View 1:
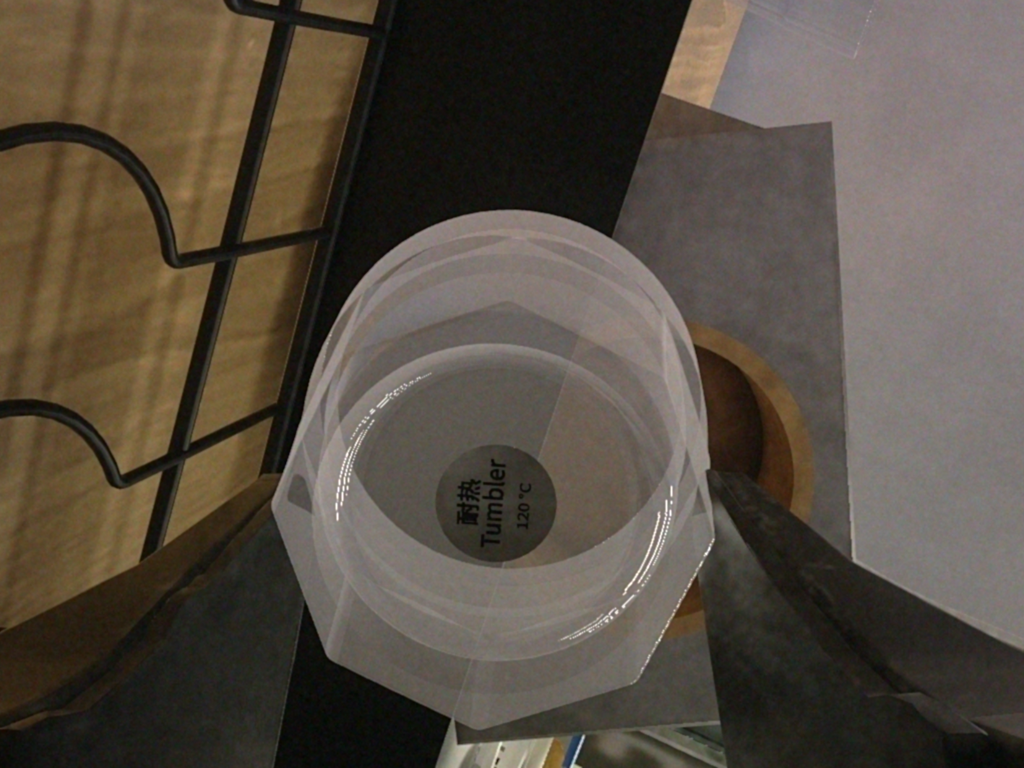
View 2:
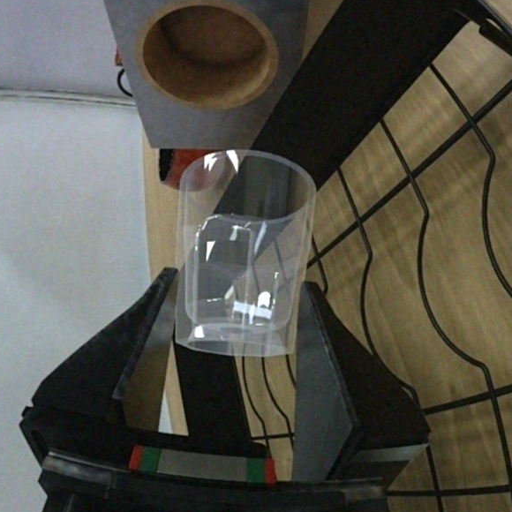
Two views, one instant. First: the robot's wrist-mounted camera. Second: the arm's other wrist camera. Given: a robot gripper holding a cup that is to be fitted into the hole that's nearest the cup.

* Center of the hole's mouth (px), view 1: (646, 482)
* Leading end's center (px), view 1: (509, 402)
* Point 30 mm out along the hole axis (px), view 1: (658, 520)
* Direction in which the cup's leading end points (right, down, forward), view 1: [0.02, -0.16, 0.99]
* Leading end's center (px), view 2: (247, 192)
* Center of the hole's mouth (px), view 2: (204, 59)
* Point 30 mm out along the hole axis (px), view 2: (195, 98)
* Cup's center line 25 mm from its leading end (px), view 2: (243, 240)
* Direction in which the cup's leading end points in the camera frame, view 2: [0.06, -0.91, 0.41]
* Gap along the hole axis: 60 mm
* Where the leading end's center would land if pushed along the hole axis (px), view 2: (254, 104)
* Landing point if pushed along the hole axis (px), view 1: (518, 351)
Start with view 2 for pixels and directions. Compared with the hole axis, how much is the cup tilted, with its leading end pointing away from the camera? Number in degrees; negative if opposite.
-0.6
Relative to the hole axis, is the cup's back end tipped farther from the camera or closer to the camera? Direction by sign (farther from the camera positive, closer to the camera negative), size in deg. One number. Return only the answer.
0.6
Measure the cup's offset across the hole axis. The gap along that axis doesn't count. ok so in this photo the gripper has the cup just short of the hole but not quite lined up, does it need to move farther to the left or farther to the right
farther to the left
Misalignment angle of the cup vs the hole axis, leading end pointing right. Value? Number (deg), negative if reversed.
0.6
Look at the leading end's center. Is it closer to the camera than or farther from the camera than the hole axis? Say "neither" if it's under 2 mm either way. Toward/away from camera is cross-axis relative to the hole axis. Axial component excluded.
Farther
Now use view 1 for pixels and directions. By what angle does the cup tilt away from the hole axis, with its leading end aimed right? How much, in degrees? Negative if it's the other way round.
-0.6
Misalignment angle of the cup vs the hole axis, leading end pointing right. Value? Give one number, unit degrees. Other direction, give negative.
-0.6
